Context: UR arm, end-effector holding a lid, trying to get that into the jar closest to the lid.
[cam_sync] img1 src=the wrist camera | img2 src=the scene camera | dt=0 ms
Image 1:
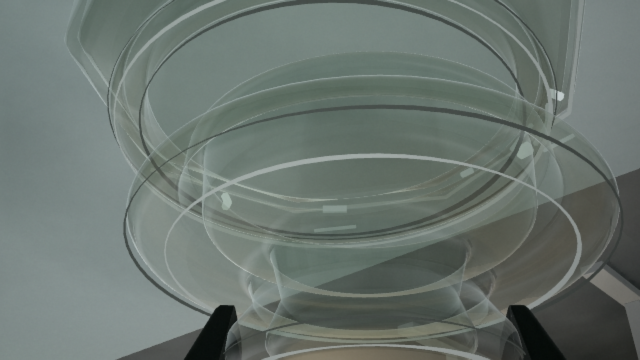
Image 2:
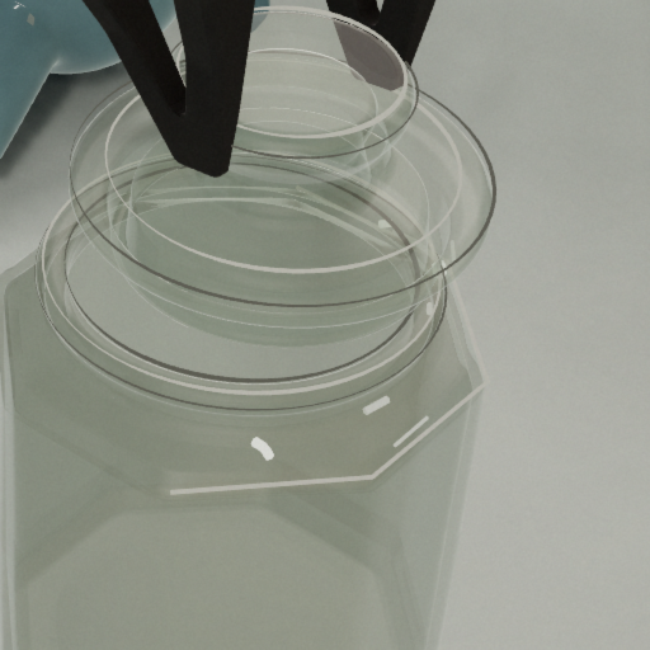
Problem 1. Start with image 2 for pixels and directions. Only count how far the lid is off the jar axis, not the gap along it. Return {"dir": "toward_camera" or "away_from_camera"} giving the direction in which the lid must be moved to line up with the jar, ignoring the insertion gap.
{"dir": "toward_camera"}

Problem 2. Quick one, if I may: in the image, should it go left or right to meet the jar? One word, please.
left

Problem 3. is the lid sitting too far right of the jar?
yes
